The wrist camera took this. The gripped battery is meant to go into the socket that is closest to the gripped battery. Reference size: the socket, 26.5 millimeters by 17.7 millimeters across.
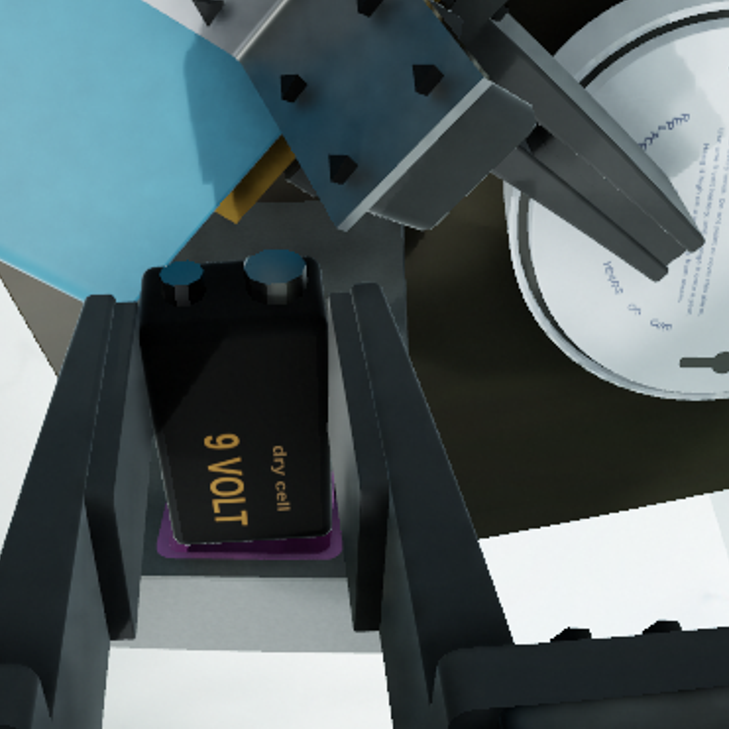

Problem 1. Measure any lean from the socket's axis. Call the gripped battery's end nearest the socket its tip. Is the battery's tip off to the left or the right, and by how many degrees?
The left, 2°
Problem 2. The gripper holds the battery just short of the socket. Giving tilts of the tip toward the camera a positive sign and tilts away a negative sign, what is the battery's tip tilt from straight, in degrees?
-4°
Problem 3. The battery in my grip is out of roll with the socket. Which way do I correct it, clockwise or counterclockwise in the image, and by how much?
Clockwise, by 7°.
